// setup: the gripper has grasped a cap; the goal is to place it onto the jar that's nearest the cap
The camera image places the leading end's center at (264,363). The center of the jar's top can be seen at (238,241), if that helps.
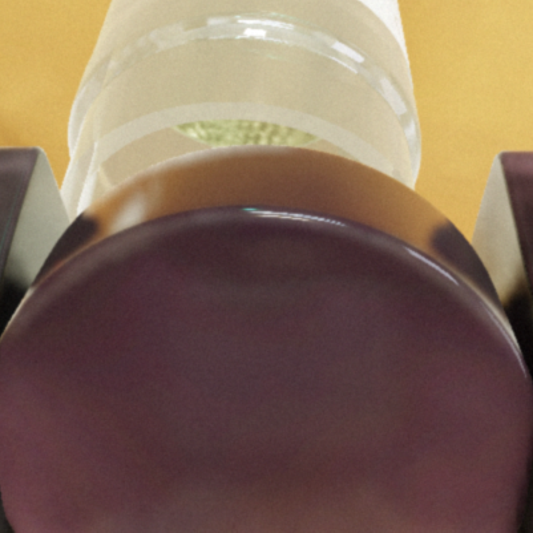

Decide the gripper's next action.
Tilt the cap's rear end 20° away from the camera, pivoting on its leading end. Shift the cap 3.3 mm left. Then push it straight on.

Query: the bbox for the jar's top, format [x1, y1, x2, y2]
[56, 101, 418, 344]

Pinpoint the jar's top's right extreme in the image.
(418,251)

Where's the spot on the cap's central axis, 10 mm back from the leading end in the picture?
(258,444)

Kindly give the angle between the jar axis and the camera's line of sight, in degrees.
50°

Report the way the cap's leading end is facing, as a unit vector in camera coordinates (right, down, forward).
[0.04, -0.33, 0.94]

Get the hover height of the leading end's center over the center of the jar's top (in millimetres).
14.3 mm

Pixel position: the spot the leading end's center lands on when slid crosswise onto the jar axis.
(228,360)

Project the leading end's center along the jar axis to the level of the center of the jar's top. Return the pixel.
(269,244)
